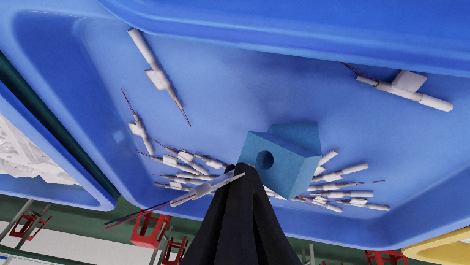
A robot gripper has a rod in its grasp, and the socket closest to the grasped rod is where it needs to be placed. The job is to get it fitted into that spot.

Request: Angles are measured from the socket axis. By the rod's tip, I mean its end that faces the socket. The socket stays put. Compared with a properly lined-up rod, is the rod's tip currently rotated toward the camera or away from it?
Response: The tip is rotated 2.6° away from the camera.
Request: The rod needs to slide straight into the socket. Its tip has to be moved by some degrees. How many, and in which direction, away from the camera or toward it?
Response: 2.6 degrees, toward the camera.
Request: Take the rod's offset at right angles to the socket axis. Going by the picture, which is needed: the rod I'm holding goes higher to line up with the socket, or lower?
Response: higher
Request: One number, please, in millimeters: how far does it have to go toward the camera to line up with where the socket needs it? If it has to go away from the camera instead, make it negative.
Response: +7.6 mm
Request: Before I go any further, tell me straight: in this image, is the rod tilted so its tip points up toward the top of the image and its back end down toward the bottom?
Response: Yes
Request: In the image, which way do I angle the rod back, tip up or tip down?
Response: Tip down
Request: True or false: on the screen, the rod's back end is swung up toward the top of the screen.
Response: False
